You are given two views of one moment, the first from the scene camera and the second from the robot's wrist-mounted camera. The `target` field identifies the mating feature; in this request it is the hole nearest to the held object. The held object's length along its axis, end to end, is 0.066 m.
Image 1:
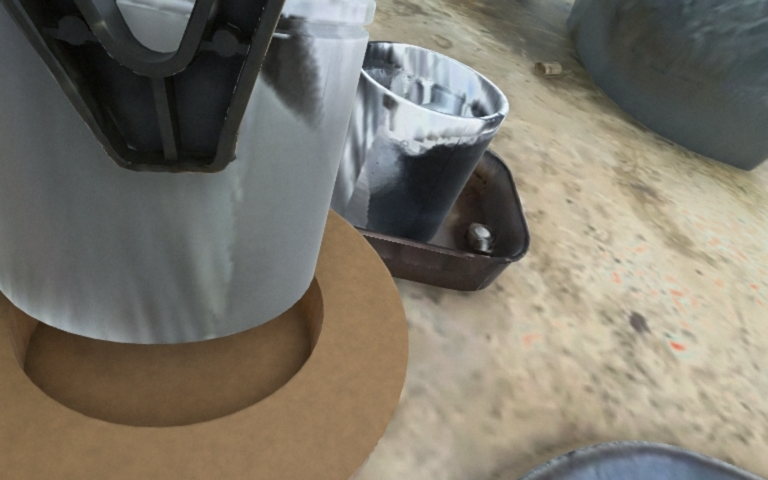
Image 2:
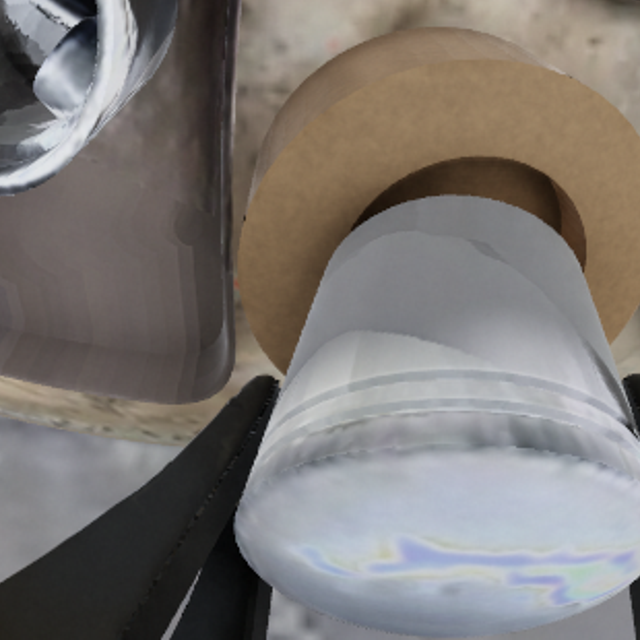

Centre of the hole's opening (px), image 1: (183, 296)
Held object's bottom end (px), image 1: (172, 250)
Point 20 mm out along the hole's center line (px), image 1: (185, 227)
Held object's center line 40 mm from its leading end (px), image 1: (178, 51)
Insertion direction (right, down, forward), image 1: [-0.27, 0.72, 0.63]
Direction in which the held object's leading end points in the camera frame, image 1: [-0.23, 0.85, 0.47]
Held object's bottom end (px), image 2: (453, 315)
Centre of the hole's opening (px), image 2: (467, 279)
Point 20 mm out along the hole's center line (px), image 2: (491, 332)
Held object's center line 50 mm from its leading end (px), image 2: (456, 509)
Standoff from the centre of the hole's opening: 8.5 mm
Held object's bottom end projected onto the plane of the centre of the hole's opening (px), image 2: (445, 293)
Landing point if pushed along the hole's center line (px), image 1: (172, 277)

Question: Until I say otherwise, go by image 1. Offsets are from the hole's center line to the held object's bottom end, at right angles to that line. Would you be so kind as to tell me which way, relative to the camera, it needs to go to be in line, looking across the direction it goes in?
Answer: Toward the camera

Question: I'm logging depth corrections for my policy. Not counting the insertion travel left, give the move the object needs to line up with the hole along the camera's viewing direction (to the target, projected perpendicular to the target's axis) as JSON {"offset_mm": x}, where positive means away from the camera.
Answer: {"offset_mm": -5.6}

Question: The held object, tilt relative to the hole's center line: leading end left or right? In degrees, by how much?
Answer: Left, 1°

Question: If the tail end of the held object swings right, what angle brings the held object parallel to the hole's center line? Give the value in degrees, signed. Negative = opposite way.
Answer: -1

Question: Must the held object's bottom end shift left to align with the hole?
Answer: No

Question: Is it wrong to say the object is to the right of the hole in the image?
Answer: Yes

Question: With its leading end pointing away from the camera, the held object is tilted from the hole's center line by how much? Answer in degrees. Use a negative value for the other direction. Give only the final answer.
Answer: -12

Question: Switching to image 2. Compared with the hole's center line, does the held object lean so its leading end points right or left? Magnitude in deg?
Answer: Right, 12°

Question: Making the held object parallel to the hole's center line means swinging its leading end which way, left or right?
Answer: Left
